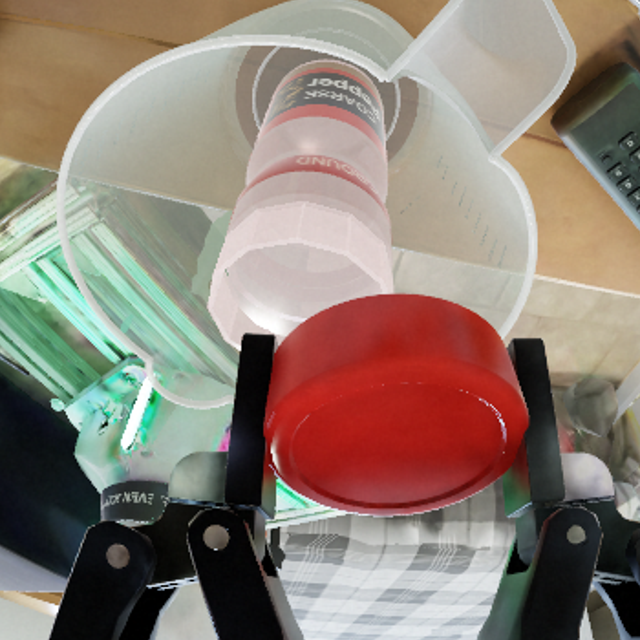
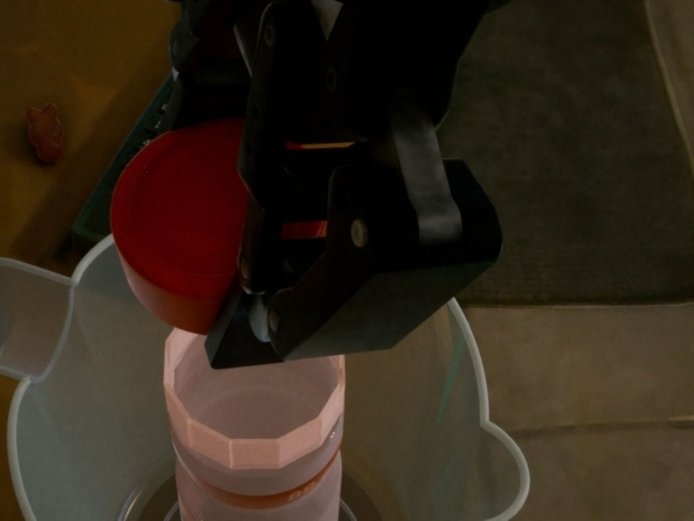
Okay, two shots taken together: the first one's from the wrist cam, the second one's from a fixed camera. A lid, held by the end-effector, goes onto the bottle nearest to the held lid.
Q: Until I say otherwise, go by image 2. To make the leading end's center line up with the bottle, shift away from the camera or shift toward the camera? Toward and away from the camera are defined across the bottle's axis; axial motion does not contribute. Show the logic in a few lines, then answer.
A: Image 2: leading end at (228, 245), bottle at (254, 361)
Image 1: leading end at (390, 386), bottle at (299, 314)
Let g be the gap along the axis, d the offset away from image 2's camera, and s the offset to the right in image 2
s ≈ -5.3 mm
In image 2 it looks 29.8 mm out along the axis: 0.48 g + 0.88 d + 0.01 s = 29.8
In image 1 it looks 13.6 mm out along the axis: 0.71 g + 0.06 d + 0.7 s = 13.6
Solving: g = 22.6 mm, d = 21.6 mm
Final answer: Toward

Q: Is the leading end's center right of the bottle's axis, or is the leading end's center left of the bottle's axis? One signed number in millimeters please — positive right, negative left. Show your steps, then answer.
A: Leading end at (228, 245), bottle at (254, 361)
Gap along the axis ≈ 22.6 mm
Pushed straight on, it lands at (231, 291)
Its miss has a component of 20.0 px left
Scale that way ≈ 3.78 px/mm
Offset = 20.0 / 3.78 = 5.3 mm
Final answer: -5.3

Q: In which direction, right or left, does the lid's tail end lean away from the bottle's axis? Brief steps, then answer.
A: Leading end at (228, 245)
10 mm back along its center line: (223, 223)
If it were straight, that would be at (227, 223)
The difference has a component of 3.8 px left
At about 4.02 px/mm, that's 3.8 / 4.02 = 0.9 mm
Its tail end leans asin(0.9 / 10) = 5° that way, so its leading end points right
Final answer: Left
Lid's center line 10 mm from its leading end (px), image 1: (393, 420)
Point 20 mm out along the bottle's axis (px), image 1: (291, 375)
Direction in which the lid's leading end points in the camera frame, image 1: [-0.10, -0.48, 0.87]
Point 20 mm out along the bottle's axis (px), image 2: (253, 323)
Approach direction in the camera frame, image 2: [-0.04, 0.54, 0.84]
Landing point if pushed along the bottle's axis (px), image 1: (387, 316)
